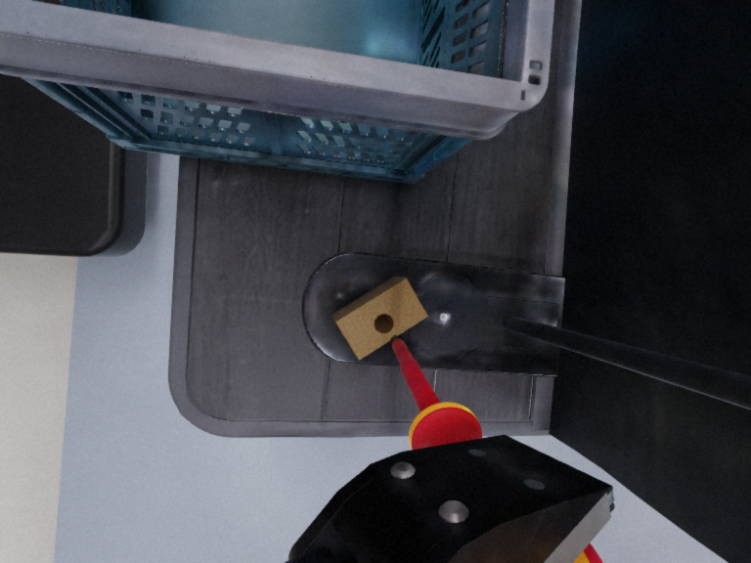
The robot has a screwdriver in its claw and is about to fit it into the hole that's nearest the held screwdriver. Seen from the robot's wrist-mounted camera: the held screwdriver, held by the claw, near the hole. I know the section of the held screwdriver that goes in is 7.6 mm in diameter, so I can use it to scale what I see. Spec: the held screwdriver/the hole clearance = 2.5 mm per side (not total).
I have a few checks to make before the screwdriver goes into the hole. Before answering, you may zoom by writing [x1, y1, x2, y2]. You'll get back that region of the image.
[340, 270, 440, 370]
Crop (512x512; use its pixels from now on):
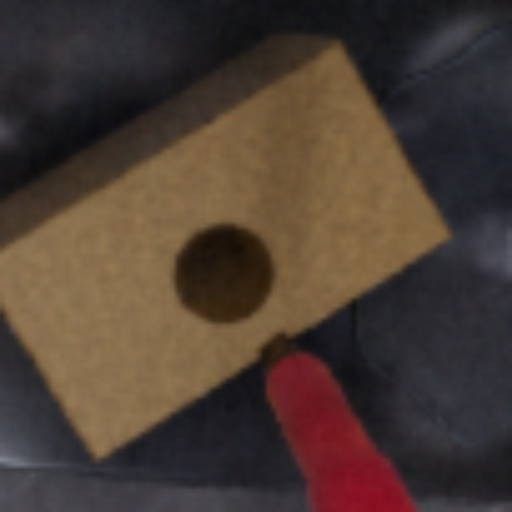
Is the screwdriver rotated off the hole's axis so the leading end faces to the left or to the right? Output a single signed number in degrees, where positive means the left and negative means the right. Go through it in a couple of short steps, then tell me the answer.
Leading end at [275, 340]
30 mm back along its center line: [320, 430]
If it were straight, that would be at [340, 390]
The difference has a component of 19.5 px to the left
At about 9.09 px/mm, that's 19.5 / 9.09 = 2.1 mm
Its rear end leans asin(2.1 / 30) = 4° that way, so its leading end points to the right
So: -4
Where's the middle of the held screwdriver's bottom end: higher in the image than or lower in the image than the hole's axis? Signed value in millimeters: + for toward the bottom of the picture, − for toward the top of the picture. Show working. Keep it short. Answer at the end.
Leading end at [275, 340], hole at [224, 274]
Gap along the axis ≈ 6.3 mm
Pushed straight in, it lands at [263, 331]
Its miss has a component of 58.1 px toward the bottom of the picture
Scale that way ≈ 7.96 px/mm
Offset = 58.1 / 7.96 = 7.3 mm
So: 7.3
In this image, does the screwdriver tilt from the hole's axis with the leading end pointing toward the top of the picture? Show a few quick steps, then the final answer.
Leading end at [275, 340]
30 mm back along its center line: [320, 430]
If it were straight, that would be at [340, 390]
The difference has a component of 39.8 px toward the bottom of the picture
At about 9.2 px/mm, that's 39.8 / 9.2 = 4.3 mm
Its rear end leans asin(4.3 / 30) = 8° that way, so its leading end points toward the top of the picture
So: Yes
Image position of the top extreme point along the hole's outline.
[224, 223]
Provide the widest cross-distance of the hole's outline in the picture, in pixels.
102 px
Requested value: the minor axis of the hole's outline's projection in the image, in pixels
98 px
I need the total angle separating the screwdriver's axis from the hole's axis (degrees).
9°
